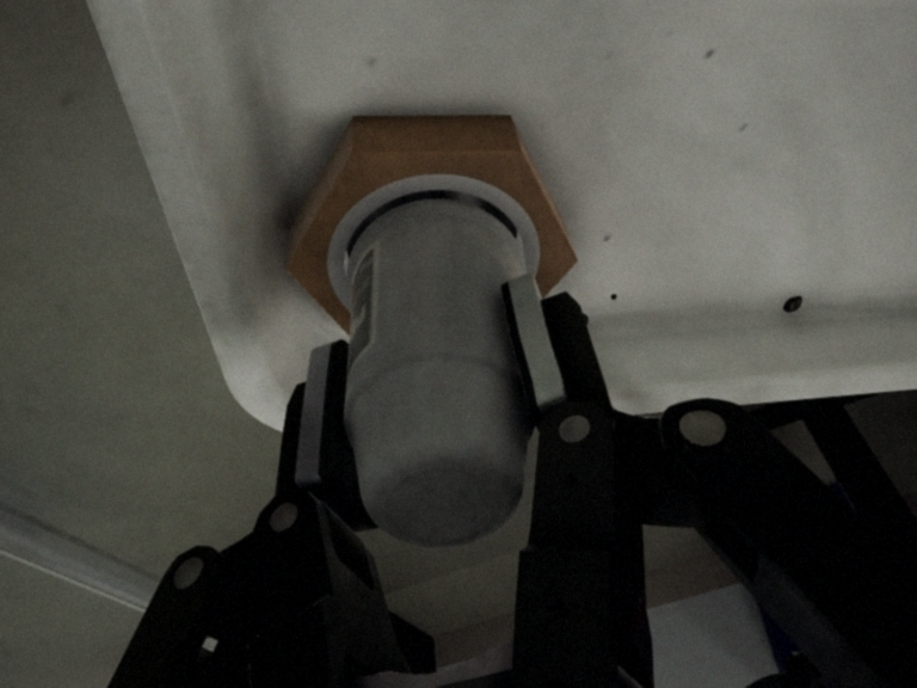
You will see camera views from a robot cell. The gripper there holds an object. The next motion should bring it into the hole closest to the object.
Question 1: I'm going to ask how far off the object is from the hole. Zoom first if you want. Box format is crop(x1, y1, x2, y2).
crop(190, 80, 750, 640)
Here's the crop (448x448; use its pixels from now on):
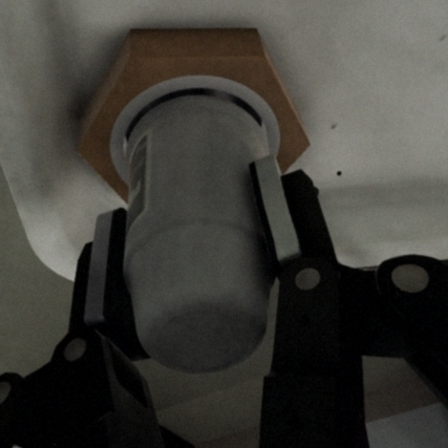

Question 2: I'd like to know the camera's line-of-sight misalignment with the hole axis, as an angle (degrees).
40 degrees

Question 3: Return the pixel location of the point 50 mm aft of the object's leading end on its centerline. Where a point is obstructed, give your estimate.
(200, 268)

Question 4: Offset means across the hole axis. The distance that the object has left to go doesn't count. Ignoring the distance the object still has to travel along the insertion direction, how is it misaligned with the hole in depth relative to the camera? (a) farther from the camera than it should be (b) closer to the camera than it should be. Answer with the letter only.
a

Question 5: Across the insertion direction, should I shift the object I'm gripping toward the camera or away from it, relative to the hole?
I should shift it toward the camera.

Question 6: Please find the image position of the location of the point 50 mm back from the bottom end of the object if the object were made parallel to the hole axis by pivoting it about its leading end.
(213, 287)

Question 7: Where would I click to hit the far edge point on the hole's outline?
(202, 199)

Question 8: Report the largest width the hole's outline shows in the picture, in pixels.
144 px

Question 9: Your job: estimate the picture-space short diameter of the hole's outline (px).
111 px

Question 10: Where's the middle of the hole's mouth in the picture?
(196, 149)

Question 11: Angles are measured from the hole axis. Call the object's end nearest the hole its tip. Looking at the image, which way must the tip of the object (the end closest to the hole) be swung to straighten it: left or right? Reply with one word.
left

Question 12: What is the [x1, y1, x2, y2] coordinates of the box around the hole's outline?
[123, 87, 266, 199]

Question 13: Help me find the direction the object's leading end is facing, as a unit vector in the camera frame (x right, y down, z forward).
[-0.04, -0.61, 0.79]

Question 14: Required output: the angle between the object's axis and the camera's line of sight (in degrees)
32 degrees

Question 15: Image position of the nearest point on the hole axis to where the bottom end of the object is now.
(197, 156)

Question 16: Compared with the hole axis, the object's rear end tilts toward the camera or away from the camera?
Toward

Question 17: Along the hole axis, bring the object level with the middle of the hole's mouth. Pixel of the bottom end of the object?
(196, 151)

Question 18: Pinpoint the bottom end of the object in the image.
(197, 159)
